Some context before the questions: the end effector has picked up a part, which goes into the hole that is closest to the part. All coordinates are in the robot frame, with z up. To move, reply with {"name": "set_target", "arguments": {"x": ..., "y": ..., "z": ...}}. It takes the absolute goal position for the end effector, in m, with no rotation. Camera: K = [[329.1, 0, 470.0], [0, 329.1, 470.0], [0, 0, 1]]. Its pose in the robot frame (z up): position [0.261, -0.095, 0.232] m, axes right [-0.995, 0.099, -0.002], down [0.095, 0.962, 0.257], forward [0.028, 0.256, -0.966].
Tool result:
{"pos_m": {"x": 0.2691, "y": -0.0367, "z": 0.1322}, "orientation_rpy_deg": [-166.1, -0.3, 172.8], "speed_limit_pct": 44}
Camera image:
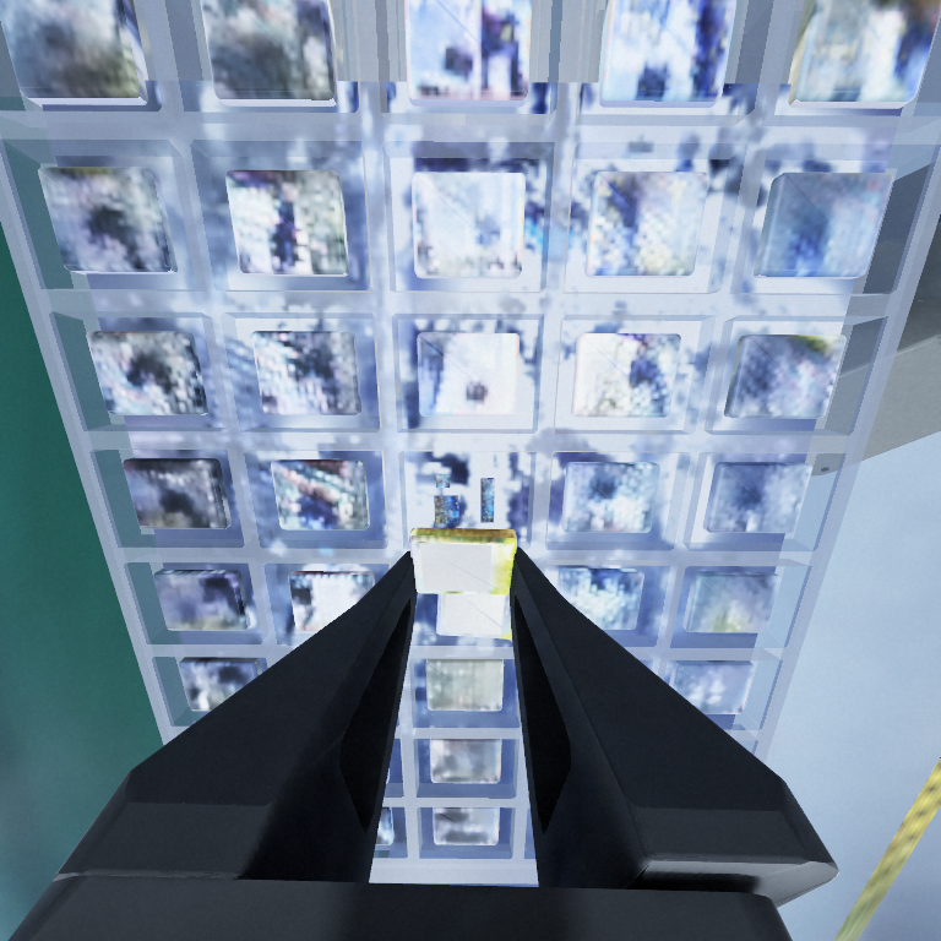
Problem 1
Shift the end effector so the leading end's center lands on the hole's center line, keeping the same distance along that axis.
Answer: {"name": "set_target", "arguments": {"x": 0.2665, "y": -0.0511, "z": 0.1322}}
